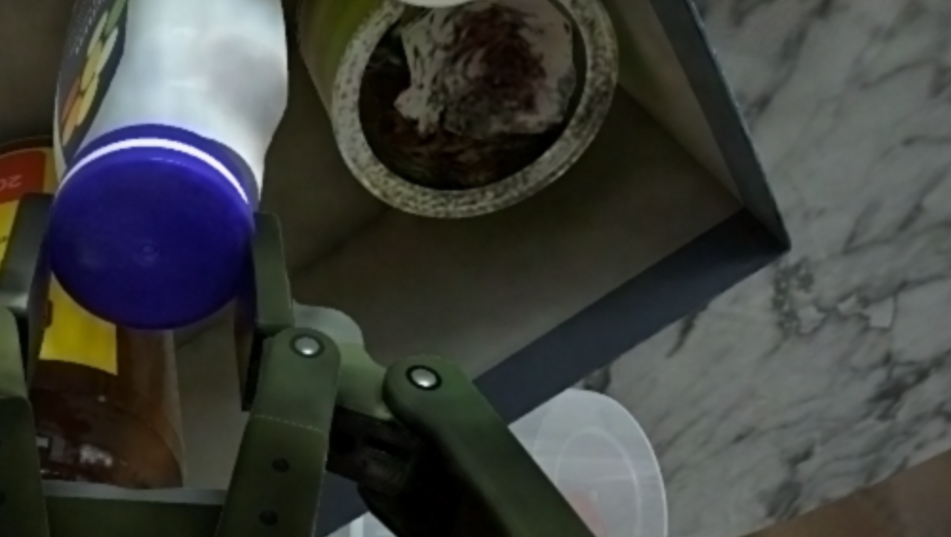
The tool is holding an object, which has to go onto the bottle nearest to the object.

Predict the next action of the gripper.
Swing the object's rear end 7° right, pivoting on its leading end. Shift the object 6 mm right and 2 mm away from the camera. Then slide it straight on.
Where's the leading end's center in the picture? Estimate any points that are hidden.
[154, 209]
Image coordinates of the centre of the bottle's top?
[182, 203]
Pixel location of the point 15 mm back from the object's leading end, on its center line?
[149, 251]
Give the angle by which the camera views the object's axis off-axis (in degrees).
32°
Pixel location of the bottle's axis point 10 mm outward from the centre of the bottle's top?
[186, 230]
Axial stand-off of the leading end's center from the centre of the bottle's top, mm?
4 mm
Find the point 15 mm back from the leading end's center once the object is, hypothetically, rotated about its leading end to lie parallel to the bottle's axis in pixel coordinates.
[158, 252]
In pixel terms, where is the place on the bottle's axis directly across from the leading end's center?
[184, 214]
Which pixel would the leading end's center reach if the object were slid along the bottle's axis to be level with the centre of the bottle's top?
[153, 198]
